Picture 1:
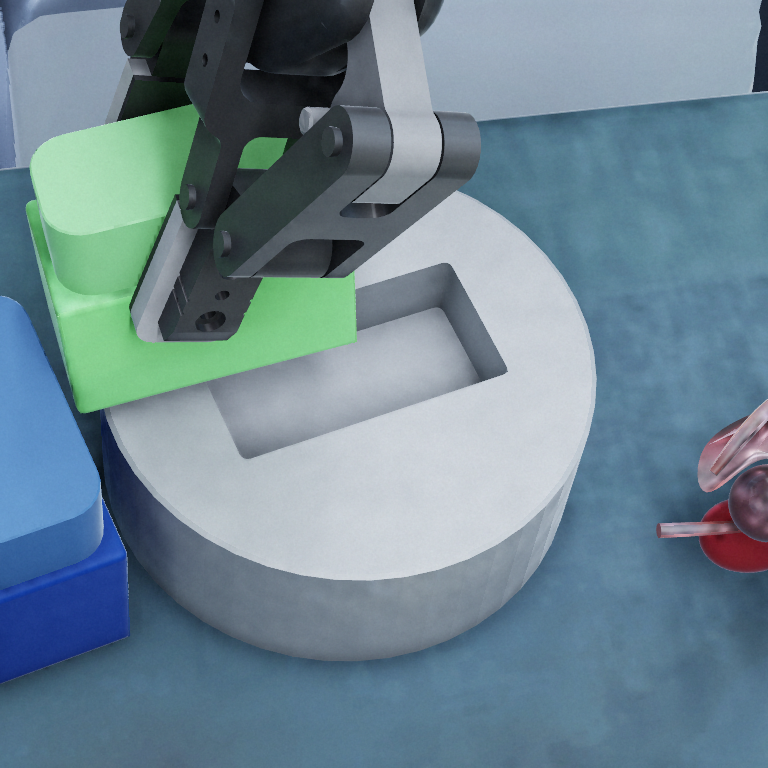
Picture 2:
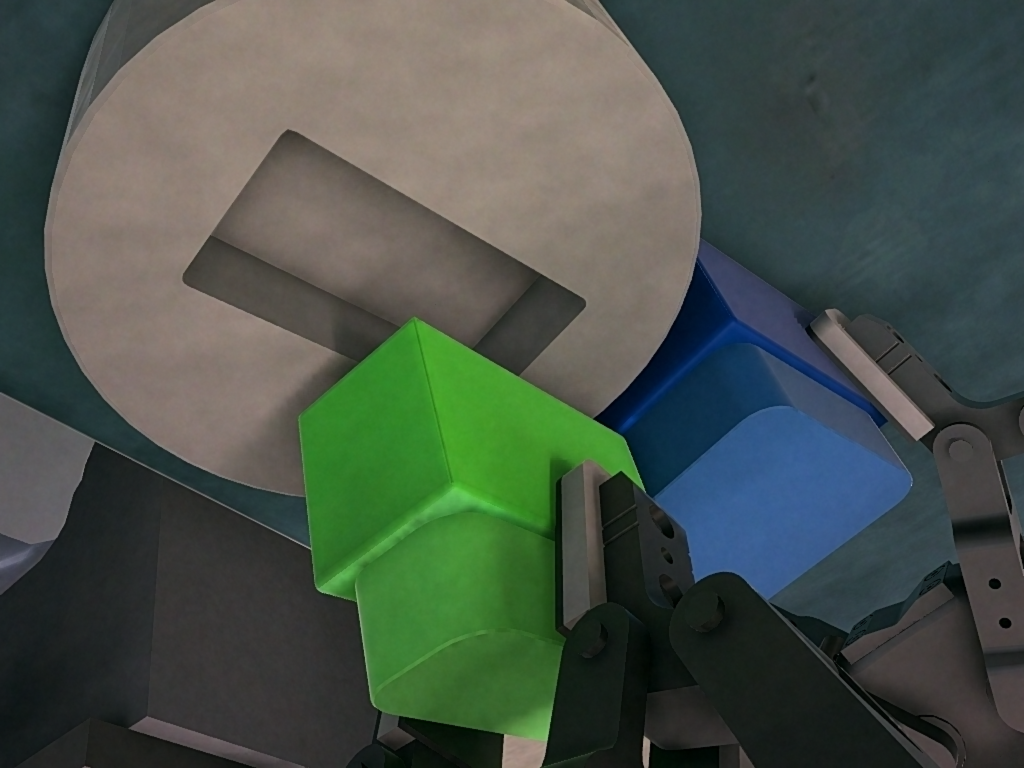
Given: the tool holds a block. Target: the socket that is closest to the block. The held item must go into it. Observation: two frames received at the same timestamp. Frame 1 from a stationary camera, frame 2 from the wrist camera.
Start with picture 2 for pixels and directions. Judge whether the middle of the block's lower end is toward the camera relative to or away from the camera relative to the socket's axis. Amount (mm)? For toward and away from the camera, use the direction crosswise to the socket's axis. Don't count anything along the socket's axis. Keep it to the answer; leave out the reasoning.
away, 33 mm
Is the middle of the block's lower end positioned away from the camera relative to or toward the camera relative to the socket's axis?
away
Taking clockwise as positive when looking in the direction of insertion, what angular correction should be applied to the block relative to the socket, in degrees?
-6°
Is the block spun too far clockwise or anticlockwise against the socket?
clockwise
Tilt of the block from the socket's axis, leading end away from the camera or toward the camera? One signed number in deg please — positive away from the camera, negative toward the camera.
-6
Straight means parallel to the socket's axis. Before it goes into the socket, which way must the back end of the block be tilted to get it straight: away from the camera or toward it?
The back end must be tilted 6° toward the camera.
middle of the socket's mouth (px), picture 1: x=349, y=356
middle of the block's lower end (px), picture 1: x=202, y=324
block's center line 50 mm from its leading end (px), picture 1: x=182, y=179
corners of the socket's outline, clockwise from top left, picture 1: x=186, y=340, x=448, y=260, x=511, y=372, x=242, y=461
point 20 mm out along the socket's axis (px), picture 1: x=355, y=306
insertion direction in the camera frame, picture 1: [-0.09, 0.55, 0.83]
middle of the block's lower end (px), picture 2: x=473, y=427
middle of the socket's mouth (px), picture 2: x=398, y=293
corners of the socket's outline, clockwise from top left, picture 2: x=286, y=124, x=590, y=302, x=479, y=415, x=177, y=282
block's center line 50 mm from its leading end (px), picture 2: x=534, y=657
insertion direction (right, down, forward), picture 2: [-0.22, -0.67, 0.71]
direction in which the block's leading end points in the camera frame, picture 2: [-0.23, -0.74, 0.63]
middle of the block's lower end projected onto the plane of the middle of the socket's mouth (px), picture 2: x=468, y=408
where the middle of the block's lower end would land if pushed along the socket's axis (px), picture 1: x=201, y=338
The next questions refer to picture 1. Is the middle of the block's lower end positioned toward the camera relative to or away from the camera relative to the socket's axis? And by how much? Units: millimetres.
away, 2 mm
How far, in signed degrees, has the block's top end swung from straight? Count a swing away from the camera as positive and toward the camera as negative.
+2°
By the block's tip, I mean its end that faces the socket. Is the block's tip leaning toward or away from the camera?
It's leaning toward the camera.
